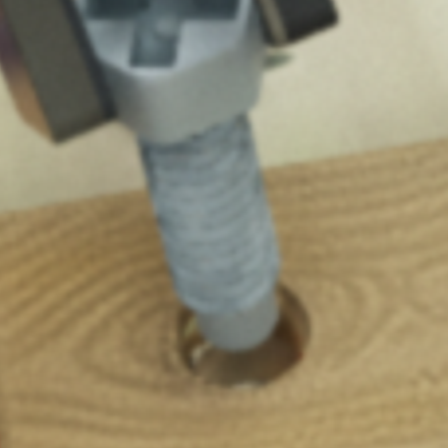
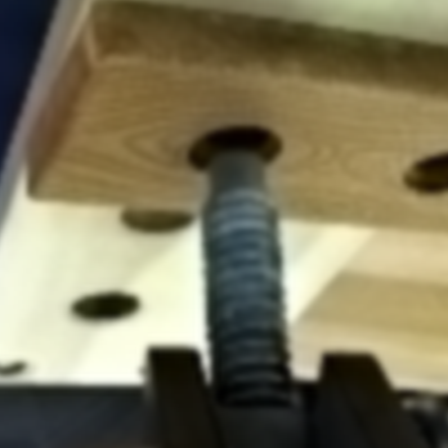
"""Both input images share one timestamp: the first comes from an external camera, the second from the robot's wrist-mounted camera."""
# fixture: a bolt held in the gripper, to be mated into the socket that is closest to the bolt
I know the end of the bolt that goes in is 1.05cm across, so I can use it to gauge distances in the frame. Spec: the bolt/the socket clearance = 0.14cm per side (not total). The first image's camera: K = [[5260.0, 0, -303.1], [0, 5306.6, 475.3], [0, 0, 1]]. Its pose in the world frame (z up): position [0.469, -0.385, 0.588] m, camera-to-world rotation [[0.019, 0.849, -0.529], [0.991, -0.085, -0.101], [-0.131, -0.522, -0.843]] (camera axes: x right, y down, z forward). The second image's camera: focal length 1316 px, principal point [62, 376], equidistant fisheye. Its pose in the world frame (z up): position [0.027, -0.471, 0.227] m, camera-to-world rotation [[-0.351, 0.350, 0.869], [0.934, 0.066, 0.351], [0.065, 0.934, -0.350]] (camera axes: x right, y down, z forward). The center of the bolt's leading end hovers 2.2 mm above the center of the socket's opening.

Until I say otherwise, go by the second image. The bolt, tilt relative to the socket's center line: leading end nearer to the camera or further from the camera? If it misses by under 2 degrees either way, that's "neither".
further
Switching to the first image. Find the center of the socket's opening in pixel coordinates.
[240, 331]
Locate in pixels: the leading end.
[238, 319]
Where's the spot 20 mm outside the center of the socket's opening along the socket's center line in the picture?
[232, 221]
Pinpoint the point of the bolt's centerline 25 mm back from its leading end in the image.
[203, 173]
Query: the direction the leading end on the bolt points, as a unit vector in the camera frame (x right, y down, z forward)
[0.22, 0.55, 0.81]
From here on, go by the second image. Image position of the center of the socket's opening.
[234, 151]
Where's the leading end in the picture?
[235, 163]
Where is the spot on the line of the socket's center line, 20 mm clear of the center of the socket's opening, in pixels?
[251, 274]
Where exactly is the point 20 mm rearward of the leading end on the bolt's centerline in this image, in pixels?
[244, 284]
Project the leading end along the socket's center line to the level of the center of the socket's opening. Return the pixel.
[234, 150]
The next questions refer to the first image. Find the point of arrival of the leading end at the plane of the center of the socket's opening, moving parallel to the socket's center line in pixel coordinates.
[239, 331]
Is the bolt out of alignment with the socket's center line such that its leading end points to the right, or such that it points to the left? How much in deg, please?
5 degrees right
